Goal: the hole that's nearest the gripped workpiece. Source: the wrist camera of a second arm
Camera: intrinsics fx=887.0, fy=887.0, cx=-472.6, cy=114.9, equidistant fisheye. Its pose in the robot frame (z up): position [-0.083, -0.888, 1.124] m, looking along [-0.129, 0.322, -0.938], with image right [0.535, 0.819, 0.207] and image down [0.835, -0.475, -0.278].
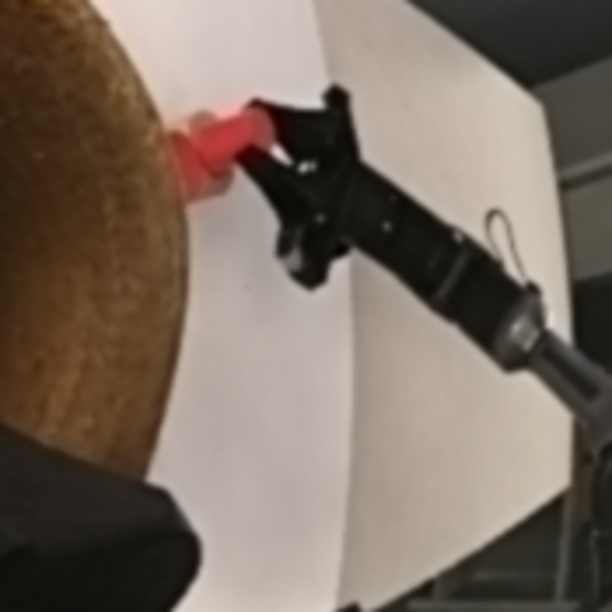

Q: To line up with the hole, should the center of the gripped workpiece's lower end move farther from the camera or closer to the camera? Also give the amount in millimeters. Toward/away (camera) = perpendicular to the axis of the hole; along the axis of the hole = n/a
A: Unclear from this view: somewhere between 4 mm closer and 17 mm farther. A closer look or another angle would help.
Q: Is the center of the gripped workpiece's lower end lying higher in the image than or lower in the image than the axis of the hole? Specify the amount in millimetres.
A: Can't tell exactly from this view: somewhere between 8 mm higher and 3 mm lower. A closer look or another angle would help.
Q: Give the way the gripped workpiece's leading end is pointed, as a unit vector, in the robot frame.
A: [0.00, 0.02, -1.00]
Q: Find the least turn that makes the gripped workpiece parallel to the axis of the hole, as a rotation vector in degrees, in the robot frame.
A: [-1, 0, 0]
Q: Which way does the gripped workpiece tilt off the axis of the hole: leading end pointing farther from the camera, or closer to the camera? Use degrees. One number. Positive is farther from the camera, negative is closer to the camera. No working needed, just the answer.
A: 1
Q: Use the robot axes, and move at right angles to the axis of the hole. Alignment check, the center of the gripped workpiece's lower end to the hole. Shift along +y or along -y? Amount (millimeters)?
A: Unclear from this view: somewhere between 2 mm -y and 16 mm +y. A closer look or another angle would help.
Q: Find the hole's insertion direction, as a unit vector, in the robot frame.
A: [0.00, 0.00, -1.00]
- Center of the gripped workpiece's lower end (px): x=212, y=147
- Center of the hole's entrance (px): x=212, y=152
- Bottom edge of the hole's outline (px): x=219, y=178
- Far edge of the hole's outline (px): x=225, y=147
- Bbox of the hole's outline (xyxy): [197, 125, 226, 179]
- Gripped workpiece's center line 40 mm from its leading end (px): x=253, y=133
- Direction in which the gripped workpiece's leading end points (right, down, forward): [-0.19, 0.27, 0.94]
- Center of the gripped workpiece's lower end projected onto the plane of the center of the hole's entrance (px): x=210, y=148
